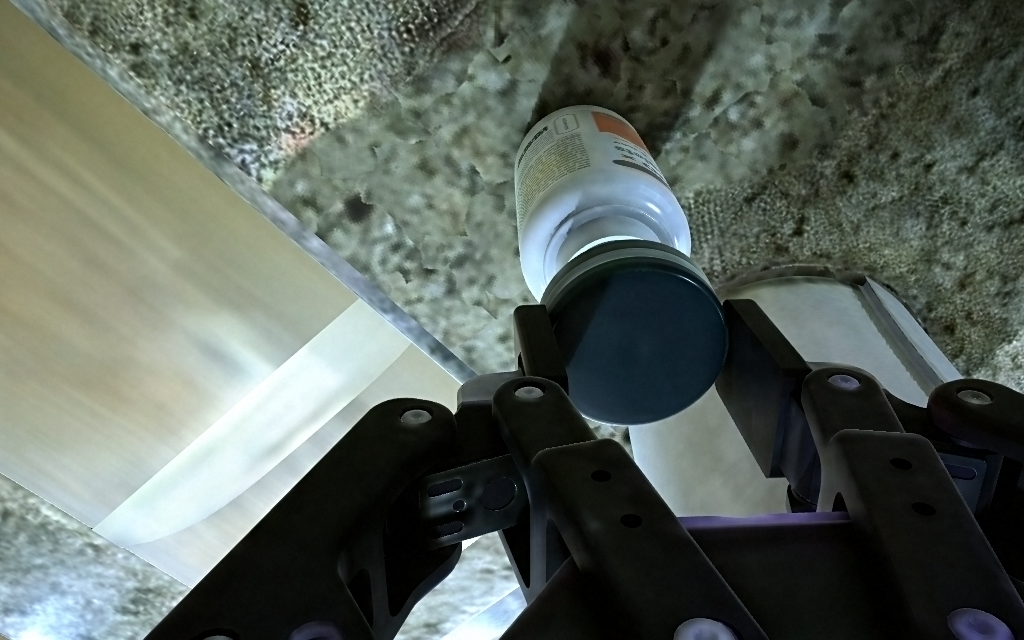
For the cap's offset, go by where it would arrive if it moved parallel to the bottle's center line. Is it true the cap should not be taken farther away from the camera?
No

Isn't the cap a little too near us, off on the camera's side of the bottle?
Yes

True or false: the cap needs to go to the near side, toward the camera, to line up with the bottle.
False
